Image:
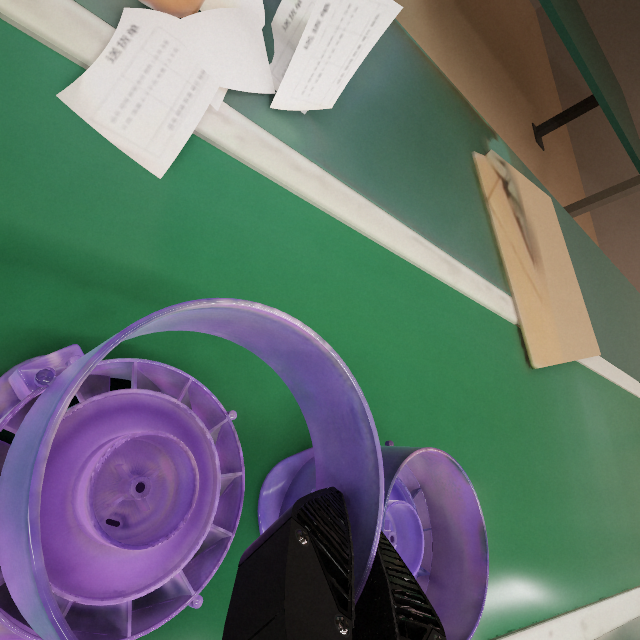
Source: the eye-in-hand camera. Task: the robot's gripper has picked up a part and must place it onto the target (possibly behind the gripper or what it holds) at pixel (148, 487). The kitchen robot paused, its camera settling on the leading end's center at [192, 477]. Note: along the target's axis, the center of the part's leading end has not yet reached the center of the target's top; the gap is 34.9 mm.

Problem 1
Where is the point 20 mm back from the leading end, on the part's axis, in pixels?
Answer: [213, 475]
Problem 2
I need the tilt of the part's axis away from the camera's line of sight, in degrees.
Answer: 21.6
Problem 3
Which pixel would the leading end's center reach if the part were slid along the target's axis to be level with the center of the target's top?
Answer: [156, 478]
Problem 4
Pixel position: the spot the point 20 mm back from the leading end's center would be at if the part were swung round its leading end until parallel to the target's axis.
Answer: [218, 475]
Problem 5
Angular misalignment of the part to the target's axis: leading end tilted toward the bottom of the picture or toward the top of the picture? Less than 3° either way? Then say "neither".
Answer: neither
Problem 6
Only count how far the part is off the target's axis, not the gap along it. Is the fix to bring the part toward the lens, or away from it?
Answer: Toward the lens, 3.3 mm.
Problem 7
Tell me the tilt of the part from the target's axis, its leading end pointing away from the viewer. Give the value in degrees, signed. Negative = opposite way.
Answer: 5.3
